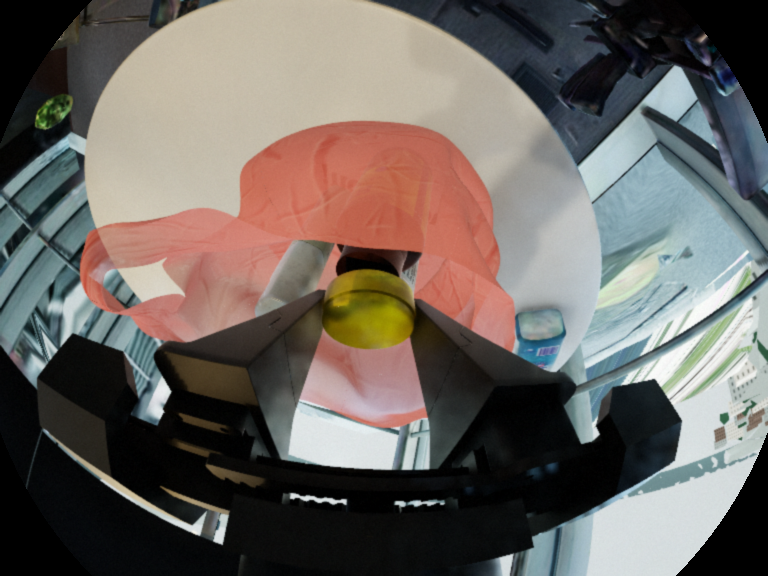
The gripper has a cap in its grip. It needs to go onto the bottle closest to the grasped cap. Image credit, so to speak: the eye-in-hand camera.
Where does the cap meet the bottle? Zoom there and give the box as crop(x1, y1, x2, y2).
crop(310, 210, 460, 360)
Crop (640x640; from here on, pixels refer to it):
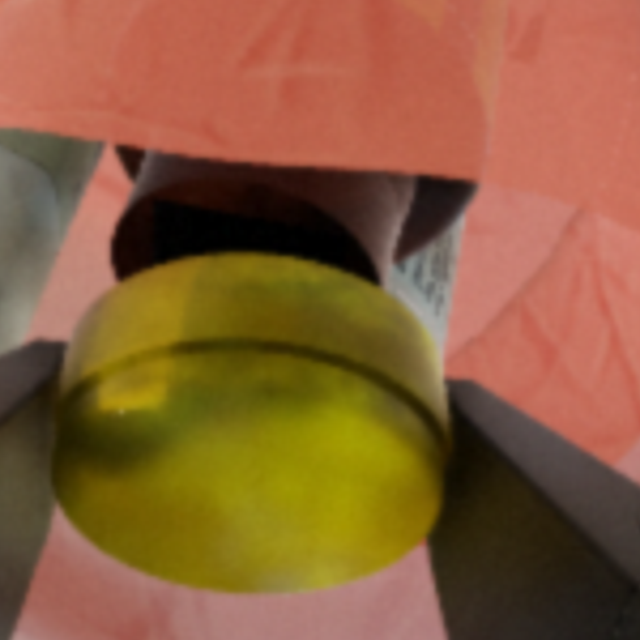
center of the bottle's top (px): [244, 283]
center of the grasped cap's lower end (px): [253, 385]
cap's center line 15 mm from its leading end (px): [245, 507]
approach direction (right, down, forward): [0.18, -0.75, 0.63]
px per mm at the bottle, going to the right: 9.0
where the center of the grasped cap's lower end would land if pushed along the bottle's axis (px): [279, 292]
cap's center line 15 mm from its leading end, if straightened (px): [220, 505]
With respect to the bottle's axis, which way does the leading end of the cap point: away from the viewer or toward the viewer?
away
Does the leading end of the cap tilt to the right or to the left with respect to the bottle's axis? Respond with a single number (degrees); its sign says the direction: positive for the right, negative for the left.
-9.1
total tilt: 9.4°
